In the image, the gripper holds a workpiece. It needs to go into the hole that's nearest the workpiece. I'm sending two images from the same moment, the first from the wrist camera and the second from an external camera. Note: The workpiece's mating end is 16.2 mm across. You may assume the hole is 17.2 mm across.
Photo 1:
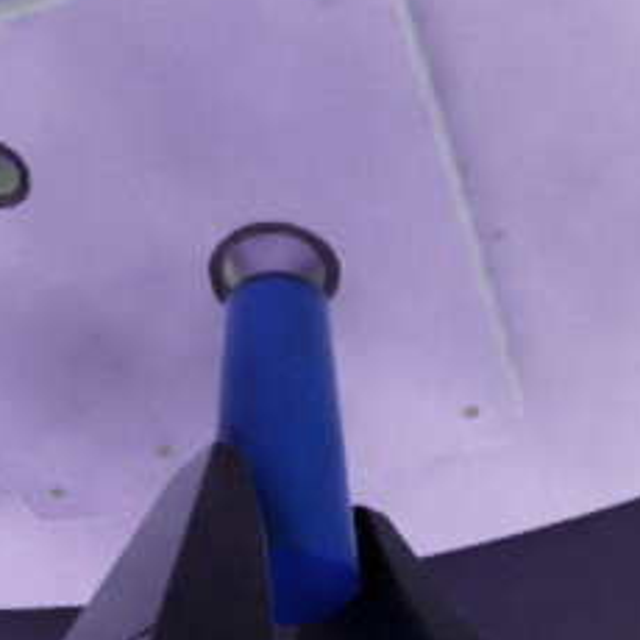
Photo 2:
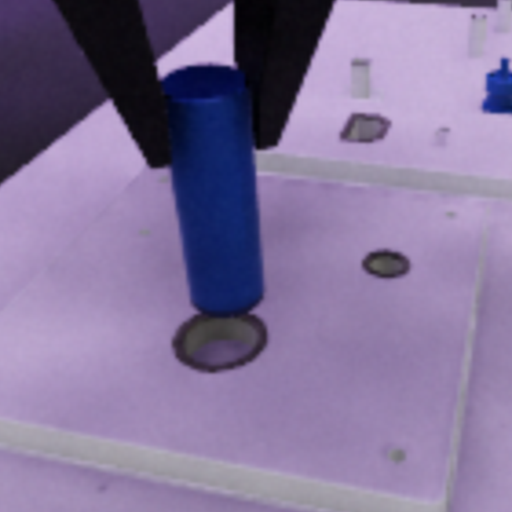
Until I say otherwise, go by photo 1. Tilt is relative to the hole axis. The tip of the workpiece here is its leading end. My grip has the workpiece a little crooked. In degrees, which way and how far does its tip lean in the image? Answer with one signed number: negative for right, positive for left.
2.3°
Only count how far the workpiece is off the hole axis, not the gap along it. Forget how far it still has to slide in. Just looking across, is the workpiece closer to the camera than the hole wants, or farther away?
closer
